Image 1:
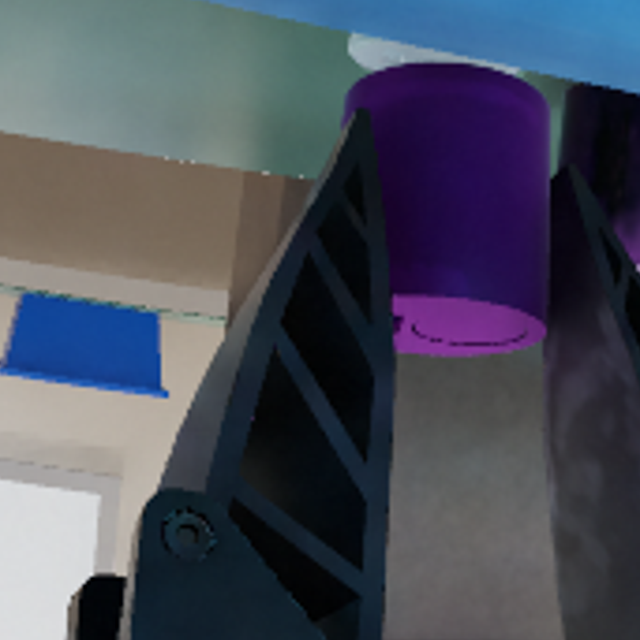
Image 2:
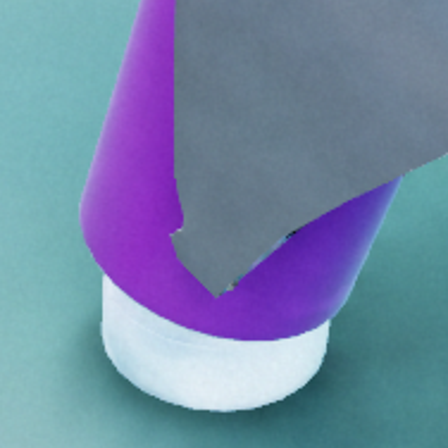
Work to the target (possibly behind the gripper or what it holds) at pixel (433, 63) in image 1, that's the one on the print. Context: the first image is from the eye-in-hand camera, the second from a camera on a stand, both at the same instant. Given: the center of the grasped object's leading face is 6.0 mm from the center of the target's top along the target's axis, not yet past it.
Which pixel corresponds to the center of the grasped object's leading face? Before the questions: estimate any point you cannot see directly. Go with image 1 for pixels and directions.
(447, 109)

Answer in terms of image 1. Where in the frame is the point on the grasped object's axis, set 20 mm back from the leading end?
(439, 251)

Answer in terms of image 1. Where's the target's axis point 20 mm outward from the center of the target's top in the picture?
(417, 211)

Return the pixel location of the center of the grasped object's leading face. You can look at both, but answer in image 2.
(217, 238)

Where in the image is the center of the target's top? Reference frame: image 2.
(218, 273)

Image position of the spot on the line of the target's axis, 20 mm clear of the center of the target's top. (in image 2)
(232, 100)

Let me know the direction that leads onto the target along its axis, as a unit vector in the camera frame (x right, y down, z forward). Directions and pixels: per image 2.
[-0.06, 0.86, 0.51]

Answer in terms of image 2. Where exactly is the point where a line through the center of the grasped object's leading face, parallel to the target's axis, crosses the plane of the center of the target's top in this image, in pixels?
(213, 287)

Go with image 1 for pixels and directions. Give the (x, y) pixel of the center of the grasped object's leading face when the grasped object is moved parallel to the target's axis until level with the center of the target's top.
(452, 66)

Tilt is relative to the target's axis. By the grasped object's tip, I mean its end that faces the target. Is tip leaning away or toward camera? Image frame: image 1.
away

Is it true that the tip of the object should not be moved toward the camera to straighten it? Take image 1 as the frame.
No

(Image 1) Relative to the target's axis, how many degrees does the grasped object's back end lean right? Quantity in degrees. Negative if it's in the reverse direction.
2

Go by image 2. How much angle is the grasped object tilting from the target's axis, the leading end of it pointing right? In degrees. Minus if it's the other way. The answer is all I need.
-13

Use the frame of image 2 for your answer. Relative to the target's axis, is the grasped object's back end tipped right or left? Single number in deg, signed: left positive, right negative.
-13
